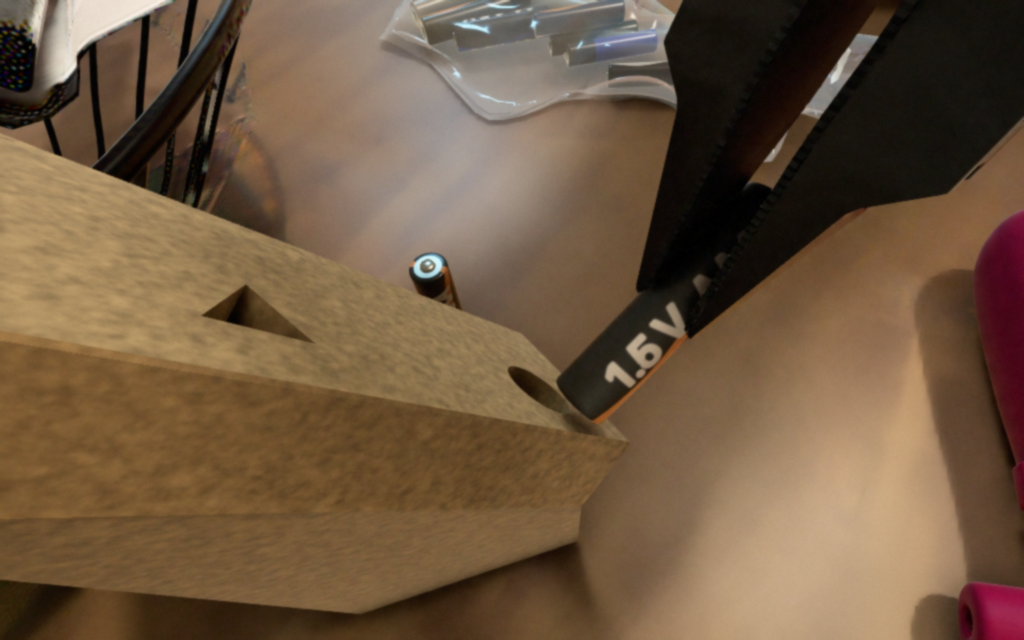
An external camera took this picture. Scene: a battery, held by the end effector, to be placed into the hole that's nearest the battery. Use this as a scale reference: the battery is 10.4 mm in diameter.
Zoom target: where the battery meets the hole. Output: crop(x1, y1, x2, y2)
crop(400, 160, 800, 560)
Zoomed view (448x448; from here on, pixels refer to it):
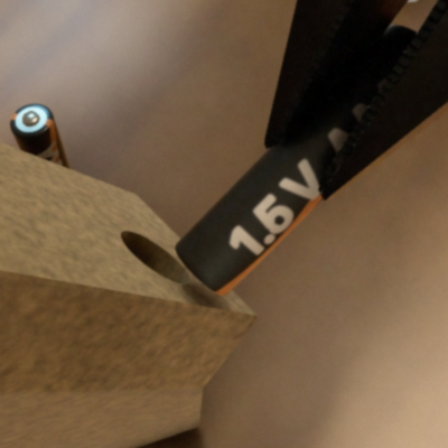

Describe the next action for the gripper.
Swing the battery's back end 8 degrees left and 4 degrees toward the camera, pivoting on its leading end. Shift the battery 6.5 mm left and 3.8 mm away from the camera. Then push it straight in.

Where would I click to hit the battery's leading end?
[197, 272]

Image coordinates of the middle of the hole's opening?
[155, 256]

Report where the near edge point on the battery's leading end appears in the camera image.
[194, 280]

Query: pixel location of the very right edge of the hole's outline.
[189, 282]

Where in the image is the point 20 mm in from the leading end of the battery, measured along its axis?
[294, 174]

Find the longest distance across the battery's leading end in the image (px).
72

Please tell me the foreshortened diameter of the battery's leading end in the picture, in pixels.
13

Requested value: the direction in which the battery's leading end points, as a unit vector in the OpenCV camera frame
[-0.67, 0.72, 0.16]

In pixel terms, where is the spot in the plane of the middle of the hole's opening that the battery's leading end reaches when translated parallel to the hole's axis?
[185, 288]

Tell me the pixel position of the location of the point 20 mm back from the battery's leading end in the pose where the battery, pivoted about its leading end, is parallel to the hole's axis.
[279, 162]

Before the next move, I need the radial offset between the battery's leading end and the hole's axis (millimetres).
7.5
